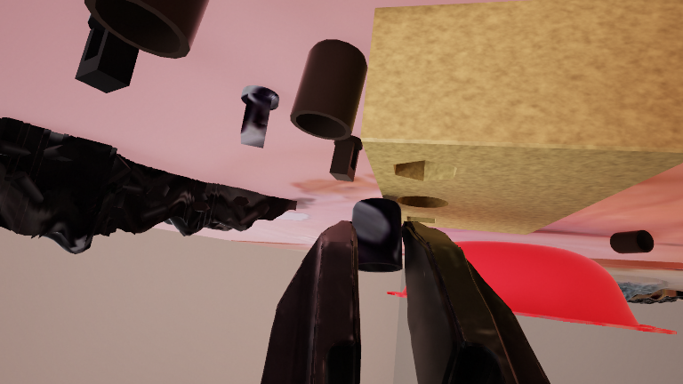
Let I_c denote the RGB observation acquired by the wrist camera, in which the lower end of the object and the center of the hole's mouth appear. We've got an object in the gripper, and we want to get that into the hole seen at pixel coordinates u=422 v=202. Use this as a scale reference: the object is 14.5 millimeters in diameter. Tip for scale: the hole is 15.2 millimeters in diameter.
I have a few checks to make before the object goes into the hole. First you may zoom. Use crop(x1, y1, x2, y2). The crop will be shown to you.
crop(290, 100, 510, 320)
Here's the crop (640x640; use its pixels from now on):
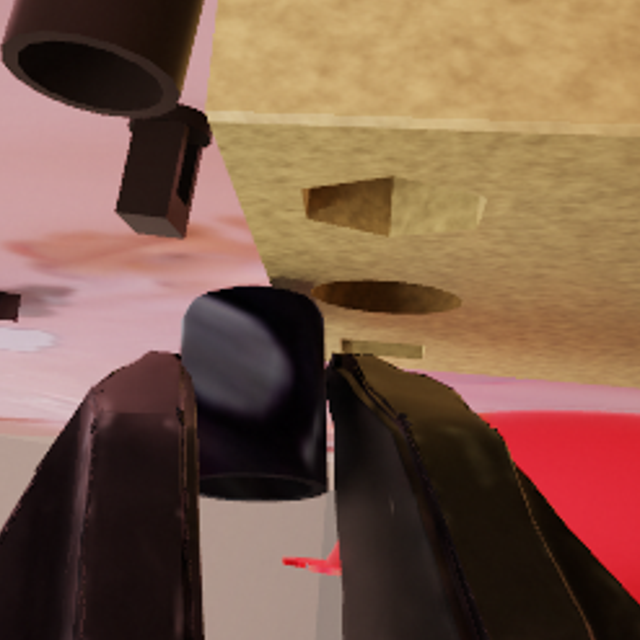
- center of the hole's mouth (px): [385, 298]
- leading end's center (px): [253, 296]
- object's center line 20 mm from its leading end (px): [251, 488]
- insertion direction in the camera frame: [0.12, -0.97, 0.23]
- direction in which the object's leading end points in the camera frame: [0.04, -0.92, 0.38]
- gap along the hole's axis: 1 mm
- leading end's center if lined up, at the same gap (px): [384, 310]
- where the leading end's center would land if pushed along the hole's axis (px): [254, 284]
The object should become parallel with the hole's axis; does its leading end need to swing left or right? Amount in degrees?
right, 5°
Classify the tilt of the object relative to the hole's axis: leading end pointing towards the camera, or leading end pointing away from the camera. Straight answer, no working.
away
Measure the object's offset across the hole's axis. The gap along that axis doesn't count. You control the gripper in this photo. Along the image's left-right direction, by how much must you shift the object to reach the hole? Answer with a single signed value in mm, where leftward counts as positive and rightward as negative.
-14 mm
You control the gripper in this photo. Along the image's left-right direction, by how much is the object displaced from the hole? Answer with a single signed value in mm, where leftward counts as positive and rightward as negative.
+14 mm
